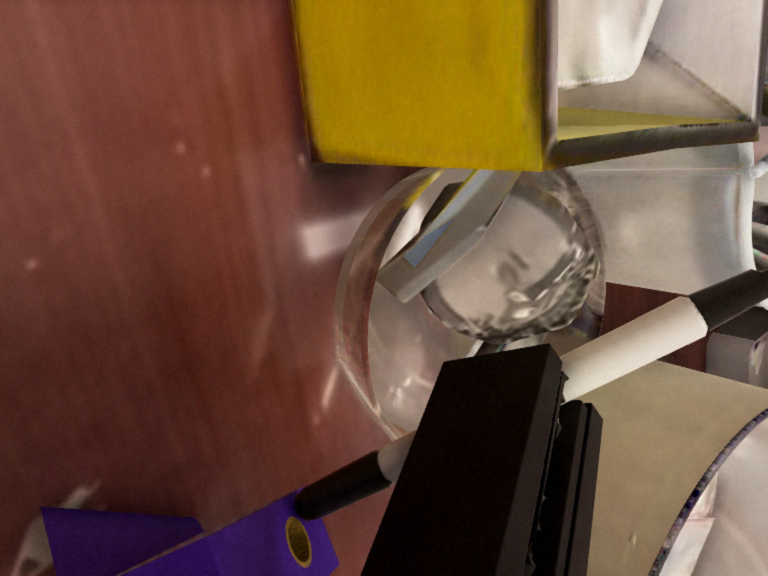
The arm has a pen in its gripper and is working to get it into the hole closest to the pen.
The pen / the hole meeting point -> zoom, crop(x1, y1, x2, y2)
crop(230, 376, 430, 576)
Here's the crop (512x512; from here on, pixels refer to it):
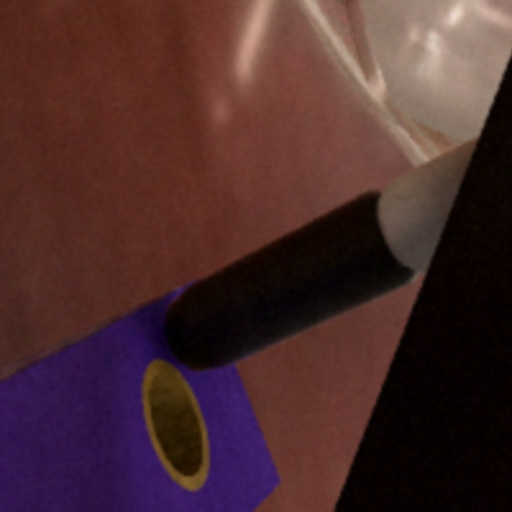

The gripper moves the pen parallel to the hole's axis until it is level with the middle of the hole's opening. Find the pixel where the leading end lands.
(169, 344)

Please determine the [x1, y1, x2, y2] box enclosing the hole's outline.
[149, 372, 203, 477]

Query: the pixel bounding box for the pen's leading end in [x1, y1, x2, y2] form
[157, 301, 206, 376]

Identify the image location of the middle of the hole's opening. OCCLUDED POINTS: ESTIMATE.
(176, 423)

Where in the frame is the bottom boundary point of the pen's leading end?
(196, 375)

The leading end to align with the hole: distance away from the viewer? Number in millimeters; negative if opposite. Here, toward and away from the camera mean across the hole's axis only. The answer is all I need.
-5

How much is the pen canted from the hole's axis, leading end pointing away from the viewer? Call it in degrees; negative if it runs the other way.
10

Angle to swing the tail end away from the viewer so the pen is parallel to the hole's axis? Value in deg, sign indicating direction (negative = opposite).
10

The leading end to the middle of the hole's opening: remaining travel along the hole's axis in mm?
2 mm

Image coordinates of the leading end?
(182, 338)

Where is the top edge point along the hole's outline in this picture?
(158, 372)

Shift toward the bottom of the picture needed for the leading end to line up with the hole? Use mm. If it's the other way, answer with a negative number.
8

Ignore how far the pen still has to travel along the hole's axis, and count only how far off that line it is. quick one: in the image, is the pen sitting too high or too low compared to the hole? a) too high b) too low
a

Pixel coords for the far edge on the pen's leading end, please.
(201, 330)

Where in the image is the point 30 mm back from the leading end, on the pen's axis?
(415, 223)

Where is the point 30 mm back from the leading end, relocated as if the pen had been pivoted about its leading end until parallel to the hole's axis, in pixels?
(434, 225)
